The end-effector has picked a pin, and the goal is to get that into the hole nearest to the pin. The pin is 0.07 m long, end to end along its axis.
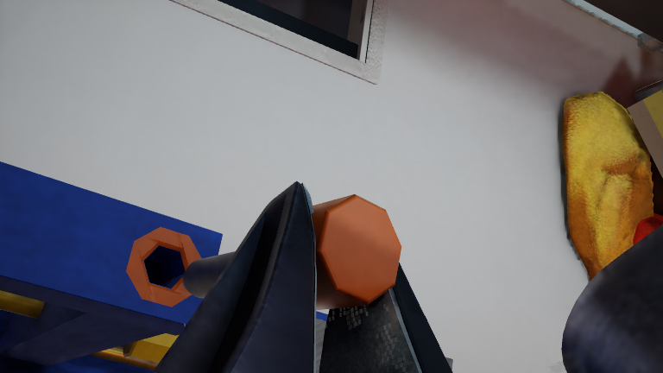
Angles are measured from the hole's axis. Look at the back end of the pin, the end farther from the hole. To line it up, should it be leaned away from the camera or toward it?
Toward it

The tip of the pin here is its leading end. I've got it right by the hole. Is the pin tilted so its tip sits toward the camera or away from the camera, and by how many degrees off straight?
Tip toward the camera, 5°

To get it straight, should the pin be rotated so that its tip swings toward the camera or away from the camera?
Away from the camera

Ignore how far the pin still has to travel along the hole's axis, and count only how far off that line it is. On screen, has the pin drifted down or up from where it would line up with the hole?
Down

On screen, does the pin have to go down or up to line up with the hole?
Up

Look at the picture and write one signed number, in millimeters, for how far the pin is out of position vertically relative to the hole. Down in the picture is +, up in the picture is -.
+7 mm

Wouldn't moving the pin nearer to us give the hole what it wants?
No

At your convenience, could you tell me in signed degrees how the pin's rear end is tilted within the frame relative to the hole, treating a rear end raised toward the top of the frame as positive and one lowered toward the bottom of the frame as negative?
-6°
